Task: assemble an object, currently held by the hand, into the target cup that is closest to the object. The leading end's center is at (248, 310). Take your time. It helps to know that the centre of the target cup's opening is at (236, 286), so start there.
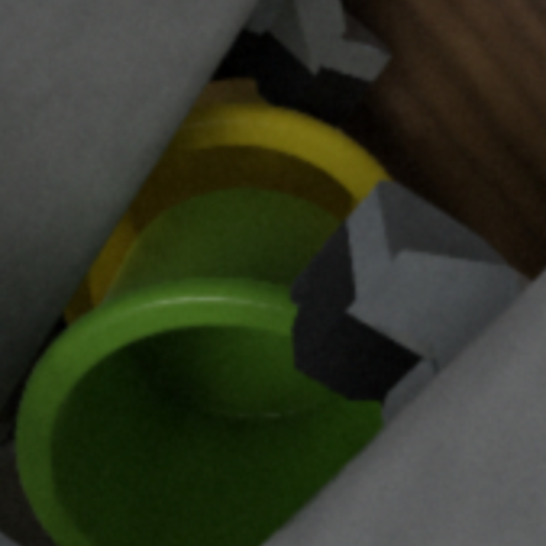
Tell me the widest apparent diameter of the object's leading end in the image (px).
271
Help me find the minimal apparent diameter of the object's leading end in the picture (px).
230
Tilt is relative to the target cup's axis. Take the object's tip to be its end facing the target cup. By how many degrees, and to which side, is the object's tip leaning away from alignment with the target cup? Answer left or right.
3 degrees, right
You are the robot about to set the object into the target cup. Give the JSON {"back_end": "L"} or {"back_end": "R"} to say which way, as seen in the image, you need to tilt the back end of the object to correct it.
{"back_end": "R"}
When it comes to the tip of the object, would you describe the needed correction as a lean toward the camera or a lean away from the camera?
Away
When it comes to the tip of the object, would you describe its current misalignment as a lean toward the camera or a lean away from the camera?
Toward
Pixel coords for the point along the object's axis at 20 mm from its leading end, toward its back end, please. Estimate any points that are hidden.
(237, 390)
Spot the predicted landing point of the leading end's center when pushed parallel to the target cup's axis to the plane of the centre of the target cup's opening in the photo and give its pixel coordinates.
(249, 293)
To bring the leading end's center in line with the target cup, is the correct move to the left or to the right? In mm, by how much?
2 mm left
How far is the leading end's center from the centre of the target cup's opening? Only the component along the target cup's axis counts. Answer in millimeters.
5 mm
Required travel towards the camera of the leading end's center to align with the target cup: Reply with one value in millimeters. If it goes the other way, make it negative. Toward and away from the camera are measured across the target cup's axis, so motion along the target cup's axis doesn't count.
1
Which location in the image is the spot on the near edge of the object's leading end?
(252, 186)
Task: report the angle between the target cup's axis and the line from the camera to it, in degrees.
28
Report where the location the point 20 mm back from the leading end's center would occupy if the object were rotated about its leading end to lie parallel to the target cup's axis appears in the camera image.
(247, 385)
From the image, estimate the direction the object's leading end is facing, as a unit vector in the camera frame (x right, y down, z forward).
[0.11, -0.52, 0.84]
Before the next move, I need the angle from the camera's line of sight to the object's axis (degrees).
32
